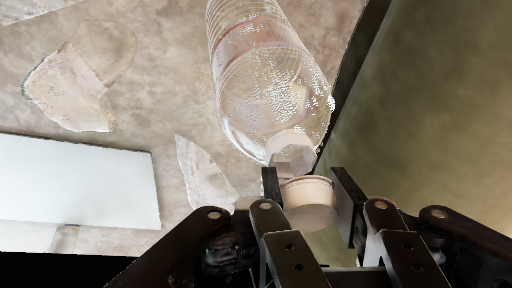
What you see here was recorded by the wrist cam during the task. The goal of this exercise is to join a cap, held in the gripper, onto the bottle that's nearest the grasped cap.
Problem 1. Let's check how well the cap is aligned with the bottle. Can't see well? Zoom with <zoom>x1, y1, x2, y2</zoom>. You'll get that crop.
<zoom>230, 90, 360, 220</zoom>
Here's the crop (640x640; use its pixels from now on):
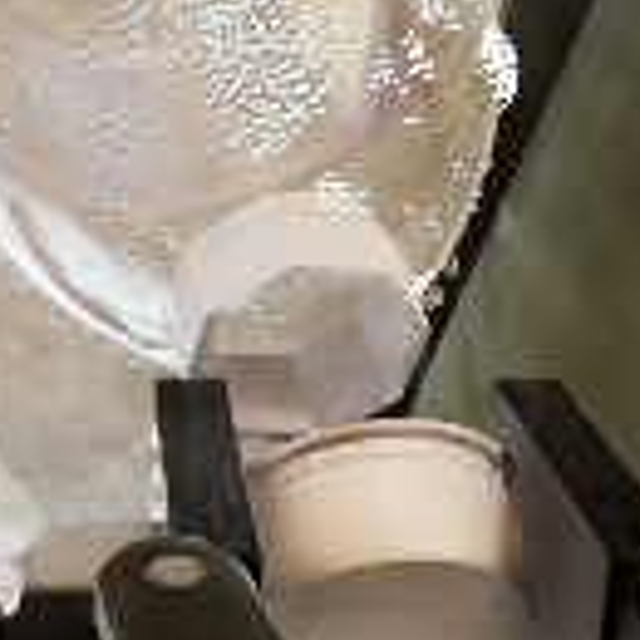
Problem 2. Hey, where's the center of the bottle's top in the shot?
(305, 358)
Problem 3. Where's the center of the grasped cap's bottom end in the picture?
(361, 509)
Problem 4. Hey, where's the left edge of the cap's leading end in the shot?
(210, 544)
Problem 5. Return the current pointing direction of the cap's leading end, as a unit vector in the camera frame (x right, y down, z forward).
[-0.09, -0.74, 0.66]
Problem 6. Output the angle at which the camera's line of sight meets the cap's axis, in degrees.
58°
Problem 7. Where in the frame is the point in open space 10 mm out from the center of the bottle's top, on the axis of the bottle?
(330, 432)
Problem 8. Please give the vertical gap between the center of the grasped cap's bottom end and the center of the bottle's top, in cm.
1.12 cm
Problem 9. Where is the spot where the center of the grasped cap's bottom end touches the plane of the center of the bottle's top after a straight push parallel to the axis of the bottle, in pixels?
(333, 426)
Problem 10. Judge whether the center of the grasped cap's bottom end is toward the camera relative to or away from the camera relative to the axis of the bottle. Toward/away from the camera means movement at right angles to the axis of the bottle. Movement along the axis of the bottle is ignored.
Away
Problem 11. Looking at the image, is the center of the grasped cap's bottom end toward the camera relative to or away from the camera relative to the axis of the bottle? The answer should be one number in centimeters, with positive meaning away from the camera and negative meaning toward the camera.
+1.08
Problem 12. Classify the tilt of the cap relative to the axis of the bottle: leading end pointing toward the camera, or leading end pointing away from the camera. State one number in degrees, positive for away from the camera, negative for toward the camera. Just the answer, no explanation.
-6
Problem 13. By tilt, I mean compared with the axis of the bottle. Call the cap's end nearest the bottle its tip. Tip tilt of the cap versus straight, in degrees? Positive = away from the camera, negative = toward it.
-6°
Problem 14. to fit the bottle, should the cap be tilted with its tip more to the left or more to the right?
left
